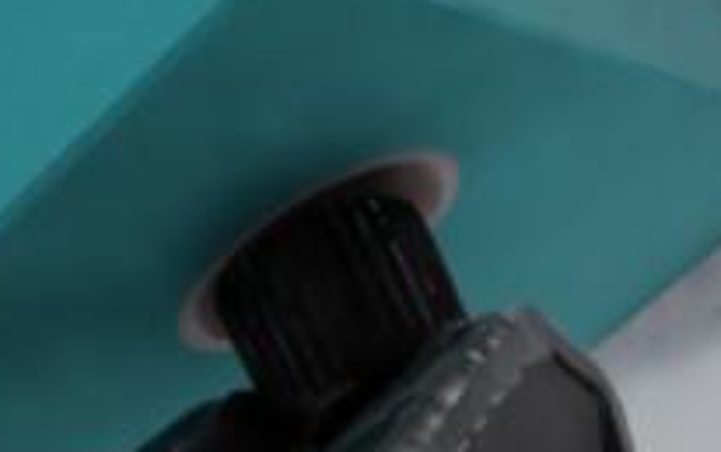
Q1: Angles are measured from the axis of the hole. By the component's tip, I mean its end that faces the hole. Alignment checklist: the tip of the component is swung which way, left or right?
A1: right
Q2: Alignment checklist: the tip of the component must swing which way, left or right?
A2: left
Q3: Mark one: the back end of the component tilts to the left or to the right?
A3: left
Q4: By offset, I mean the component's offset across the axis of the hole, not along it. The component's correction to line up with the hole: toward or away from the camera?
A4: Away
